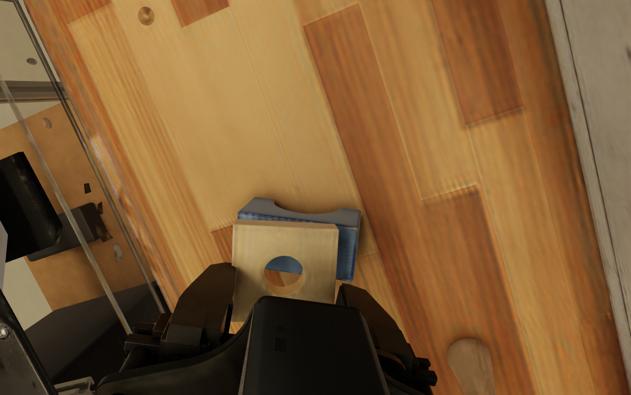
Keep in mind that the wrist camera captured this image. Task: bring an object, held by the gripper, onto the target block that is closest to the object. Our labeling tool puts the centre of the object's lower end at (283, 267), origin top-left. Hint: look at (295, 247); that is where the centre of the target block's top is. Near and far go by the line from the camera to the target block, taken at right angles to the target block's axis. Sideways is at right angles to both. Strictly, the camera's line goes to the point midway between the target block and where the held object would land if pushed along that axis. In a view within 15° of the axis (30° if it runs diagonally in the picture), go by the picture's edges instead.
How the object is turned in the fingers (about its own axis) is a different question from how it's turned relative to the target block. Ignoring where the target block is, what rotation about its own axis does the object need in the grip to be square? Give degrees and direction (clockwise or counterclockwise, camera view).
7.3° clockwise
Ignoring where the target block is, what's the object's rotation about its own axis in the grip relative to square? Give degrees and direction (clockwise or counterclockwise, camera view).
7.3° counterclockwise
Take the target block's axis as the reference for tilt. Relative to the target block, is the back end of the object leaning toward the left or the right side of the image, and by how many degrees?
Toward the right side, 10.3 degrees
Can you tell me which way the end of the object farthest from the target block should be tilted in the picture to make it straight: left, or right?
Left
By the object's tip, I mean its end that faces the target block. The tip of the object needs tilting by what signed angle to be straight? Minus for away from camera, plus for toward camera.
+12.0°
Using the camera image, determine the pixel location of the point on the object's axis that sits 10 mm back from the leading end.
(284, 275)
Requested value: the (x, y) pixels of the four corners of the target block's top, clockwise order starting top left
(236, 210), (359, 226), (353, 283), (235, 266)
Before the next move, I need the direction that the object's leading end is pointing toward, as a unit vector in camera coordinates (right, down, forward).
[-0.10, -0.16, 0.98]
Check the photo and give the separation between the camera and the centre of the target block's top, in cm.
20.1 cm
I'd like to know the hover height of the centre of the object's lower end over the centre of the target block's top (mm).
23 mm
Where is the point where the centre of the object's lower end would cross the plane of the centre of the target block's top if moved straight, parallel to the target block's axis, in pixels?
(294, 247)
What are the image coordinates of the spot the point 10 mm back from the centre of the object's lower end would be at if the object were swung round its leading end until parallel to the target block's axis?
(278, 277)
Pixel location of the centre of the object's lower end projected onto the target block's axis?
(284, 266)
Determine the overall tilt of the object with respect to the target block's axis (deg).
15.8°
